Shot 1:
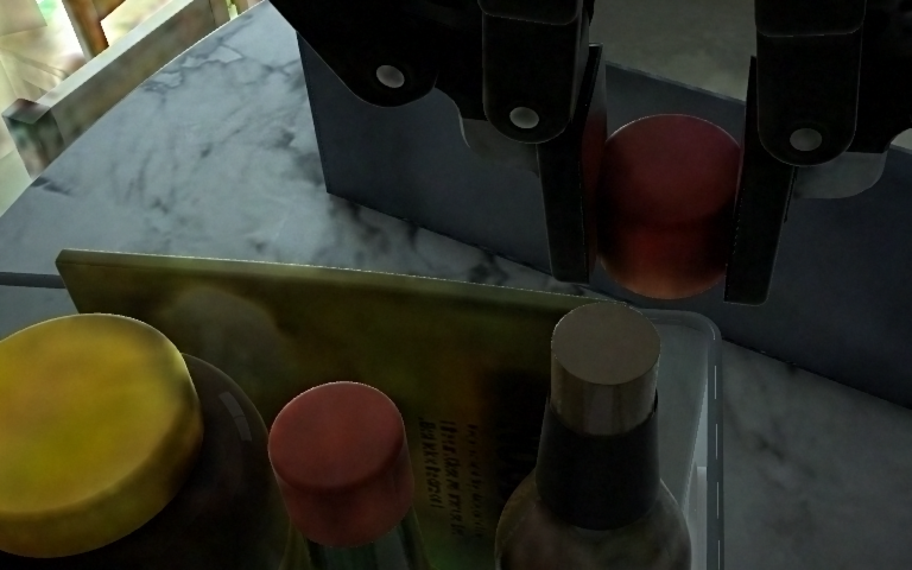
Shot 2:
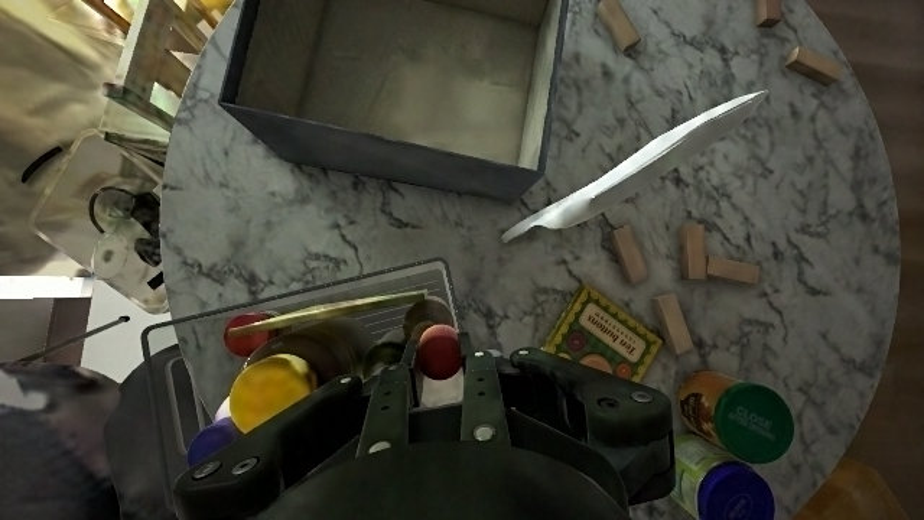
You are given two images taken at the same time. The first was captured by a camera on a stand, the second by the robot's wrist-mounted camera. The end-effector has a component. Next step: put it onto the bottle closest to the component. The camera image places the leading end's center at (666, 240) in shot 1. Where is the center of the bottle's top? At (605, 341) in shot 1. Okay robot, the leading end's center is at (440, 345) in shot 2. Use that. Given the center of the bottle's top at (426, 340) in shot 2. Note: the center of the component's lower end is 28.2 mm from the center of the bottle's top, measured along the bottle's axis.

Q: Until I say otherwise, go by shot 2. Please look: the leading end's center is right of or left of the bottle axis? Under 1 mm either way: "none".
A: Right
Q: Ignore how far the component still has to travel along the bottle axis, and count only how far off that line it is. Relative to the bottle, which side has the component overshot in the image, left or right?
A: Right
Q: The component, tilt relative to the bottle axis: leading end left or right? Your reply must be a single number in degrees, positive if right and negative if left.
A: -1
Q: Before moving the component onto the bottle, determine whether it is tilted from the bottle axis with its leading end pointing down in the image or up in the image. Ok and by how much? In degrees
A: 9° up
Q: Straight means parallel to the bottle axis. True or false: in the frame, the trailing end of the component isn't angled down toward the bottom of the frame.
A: False
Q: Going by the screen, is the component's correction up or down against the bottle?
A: The correction is down on the screen.
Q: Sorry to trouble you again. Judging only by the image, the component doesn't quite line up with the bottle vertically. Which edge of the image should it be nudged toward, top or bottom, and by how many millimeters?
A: Bottom, 3 mm
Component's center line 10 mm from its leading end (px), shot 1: (669, 204)
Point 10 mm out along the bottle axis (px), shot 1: (607, 307)
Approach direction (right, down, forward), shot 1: [0.06, 0.68, 0.73]
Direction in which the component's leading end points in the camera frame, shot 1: [0.11, 0.57, 0.82]
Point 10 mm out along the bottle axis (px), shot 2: (425, 343)
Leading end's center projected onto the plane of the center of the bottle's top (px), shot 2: (439, 336)
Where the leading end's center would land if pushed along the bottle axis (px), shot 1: (655, 343)
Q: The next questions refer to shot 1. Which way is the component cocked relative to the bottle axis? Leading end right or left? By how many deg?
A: 1° right
